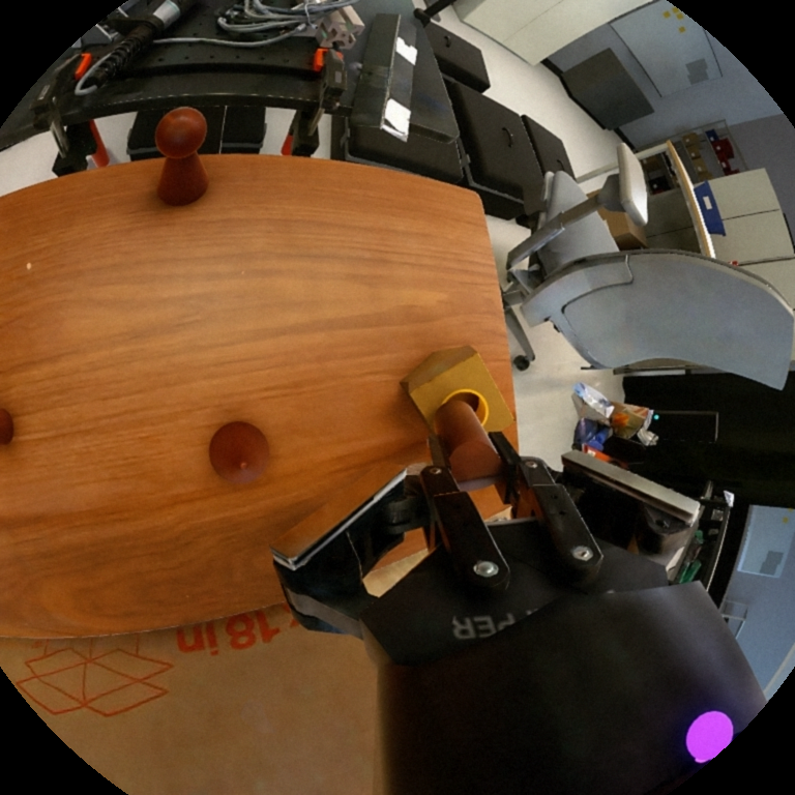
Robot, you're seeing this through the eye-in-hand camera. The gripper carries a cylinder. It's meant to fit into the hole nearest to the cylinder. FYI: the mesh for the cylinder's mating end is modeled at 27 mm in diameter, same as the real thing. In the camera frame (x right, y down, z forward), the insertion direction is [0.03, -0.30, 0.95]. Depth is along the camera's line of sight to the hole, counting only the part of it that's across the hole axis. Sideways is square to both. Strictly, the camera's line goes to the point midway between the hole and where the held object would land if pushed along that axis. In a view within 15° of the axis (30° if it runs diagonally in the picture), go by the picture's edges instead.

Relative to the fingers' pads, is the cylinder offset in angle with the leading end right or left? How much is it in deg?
Right, 1°
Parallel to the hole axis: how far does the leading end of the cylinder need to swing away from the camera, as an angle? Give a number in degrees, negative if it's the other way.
-1
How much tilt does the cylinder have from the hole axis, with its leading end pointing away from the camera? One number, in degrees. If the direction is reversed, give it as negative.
1
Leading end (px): (454, 420)
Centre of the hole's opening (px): (464, 413)
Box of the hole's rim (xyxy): [442, 391, 485, 433]
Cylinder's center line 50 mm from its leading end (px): (467, 454)
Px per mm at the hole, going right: 1.5
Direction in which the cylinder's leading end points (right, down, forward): [0.04, -0.28, 0.96]
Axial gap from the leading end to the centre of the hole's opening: 6.7 mm
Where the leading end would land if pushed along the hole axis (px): (453, 416)
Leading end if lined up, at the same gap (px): (465, 416)
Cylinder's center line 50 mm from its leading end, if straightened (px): (467, 456)
